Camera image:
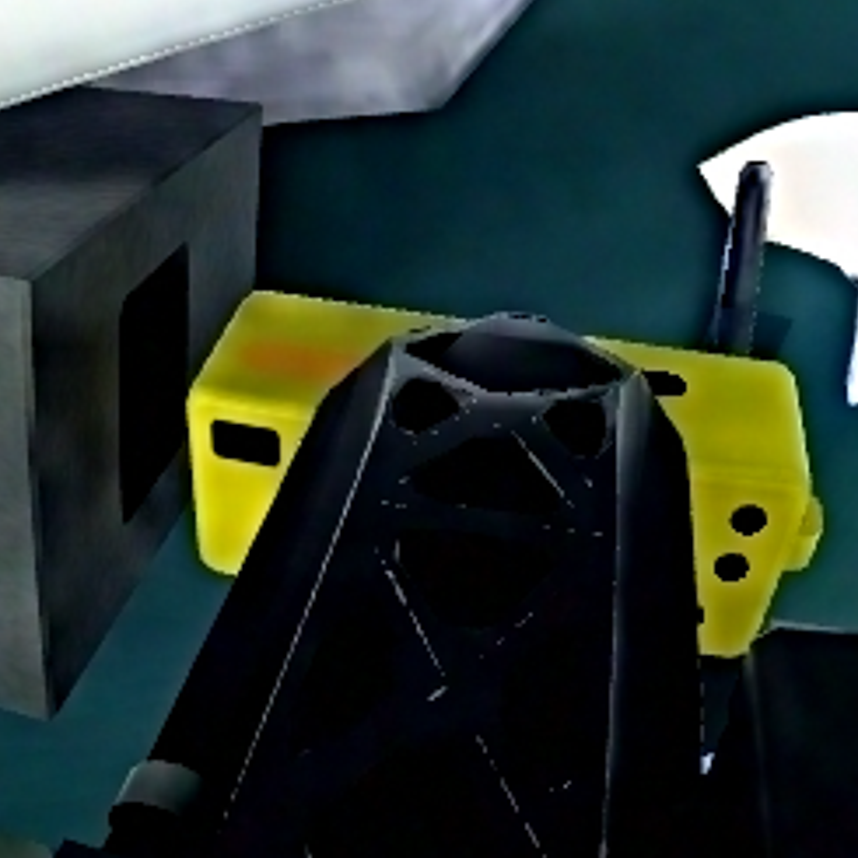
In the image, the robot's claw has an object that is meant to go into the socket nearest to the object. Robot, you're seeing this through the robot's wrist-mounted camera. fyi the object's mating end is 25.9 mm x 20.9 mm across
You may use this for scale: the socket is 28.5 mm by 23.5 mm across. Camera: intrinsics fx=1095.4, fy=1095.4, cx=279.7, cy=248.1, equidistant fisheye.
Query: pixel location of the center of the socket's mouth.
[156, 379]
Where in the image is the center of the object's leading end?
[220, 428]
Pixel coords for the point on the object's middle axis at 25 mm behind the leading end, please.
[445, 467]
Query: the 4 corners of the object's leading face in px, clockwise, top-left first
[244, 284], [251, 458], [196, 570], [180, 390]
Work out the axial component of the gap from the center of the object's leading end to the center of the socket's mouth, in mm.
10.3
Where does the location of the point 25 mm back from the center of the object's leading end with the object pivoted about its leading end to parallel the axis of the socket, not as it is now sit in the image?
[446, 465]
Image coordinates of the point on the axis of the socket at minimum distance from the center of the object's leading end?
[240, 393]
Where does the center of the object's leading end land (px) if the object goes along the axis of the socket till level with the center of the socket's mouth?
[132, 413]
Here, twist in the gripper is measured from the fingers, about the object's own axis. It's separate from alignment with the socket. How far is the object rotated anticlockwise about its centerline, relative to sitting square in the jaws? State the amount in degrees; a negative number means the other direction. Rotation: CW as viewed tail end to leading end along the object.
7
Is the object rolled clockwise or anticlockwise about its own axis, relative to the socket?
anticlockwise
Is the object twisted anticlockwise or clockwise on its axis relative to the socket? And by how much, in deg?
11 degrees anticlockwise
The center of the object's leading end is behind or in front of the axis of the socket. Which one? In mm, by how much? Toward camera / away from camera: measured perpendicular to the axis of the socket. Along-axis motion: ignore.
6.7 mm in front
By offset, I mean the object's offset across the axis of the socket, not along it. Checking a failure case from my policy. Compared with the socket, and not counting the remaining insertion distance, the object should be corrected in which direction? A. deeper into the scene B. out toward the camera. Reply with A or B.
A
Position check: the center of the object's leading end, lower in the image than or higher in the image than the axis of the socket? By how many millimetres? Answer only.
4.3 mm lower
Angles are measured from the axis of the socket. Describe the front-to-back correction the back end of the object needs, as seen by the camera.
Leaning away from the camera
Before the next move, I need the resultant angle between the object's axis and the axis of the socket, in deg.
2
